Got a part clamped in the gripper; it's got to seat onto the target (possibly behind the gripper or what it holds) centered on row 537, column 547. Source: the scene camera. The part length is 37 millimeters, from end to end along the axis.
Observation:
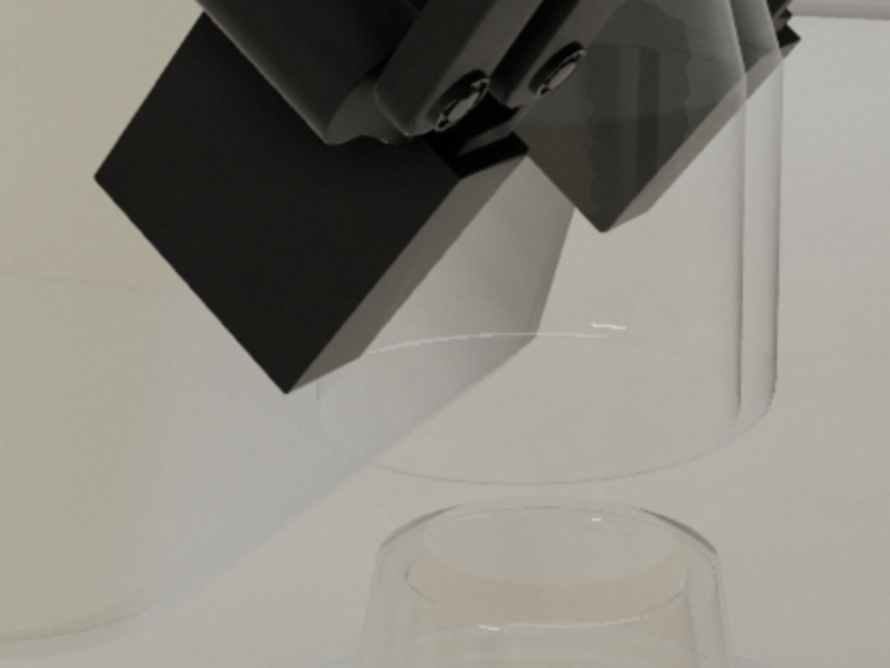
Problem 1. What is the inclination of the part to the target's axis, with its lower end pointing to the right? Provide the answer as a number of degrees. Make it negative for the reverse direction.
1
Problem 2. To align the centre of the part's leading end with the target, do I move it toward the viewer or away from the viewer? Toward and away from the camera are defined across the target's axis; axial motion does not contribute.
away
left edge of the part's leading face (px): (289, 413)
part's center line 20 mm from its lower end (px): (524, 126)
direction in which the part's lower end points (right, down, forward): [0.02, 0.96, 0.27]
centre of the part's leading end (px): (529, 410)
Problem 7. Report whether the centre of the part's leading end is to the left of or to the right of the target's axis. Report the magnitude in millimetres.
left, 1.4 mm
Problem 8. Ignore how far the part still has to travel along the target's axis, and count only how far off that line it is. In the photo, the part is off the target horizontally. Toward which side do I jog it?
The right side
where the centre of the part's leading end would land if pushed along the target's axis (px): (528, 546)
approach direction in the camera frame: [0.00, 0.96, 0.26]
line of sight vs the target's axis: 69°
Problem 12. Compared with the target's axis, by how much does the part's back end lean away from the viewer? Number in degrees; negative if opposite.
-1
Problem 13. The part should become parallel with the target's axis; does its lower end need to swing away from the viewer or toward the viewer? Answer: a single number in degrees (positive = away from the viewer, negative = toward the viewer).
-1
